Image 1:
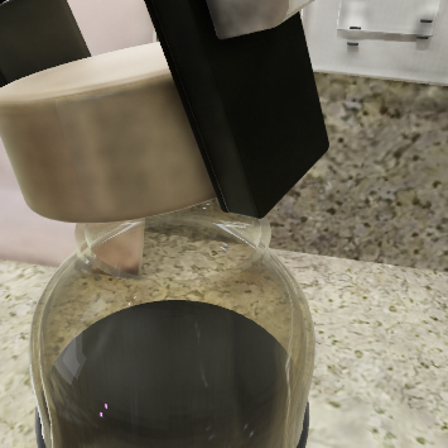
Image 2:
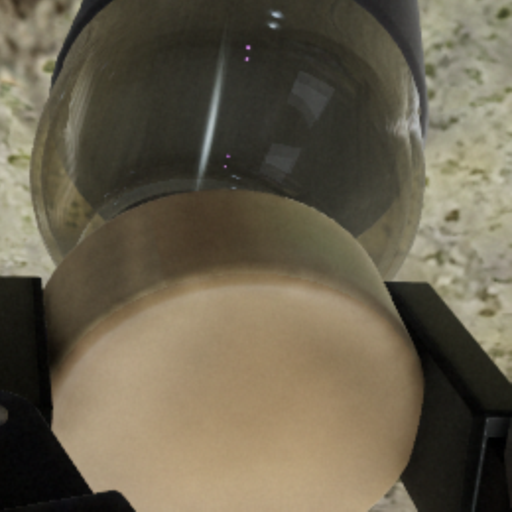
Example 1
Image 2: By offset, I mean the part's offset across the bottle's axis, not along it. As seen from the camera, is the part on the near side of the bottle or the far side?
near
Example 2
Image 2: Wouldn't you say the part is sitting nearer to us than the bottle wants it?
Yes
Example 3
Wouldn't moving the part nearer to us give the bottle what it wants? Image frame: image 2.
No
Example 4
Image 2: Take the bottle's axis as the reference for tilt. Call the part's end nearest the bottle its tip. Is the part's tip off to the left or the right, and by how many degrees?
The left, 14°
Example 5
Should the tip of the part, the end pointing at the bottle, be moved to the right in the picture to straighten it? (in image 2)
Yes
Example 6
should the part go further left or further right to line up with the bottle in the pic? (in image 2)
further left
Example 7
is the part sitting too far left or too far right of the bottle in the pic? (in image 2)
too far right
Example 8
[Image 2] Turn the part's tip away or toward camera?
toward
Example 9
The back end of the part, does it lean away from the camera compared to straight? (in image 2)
No
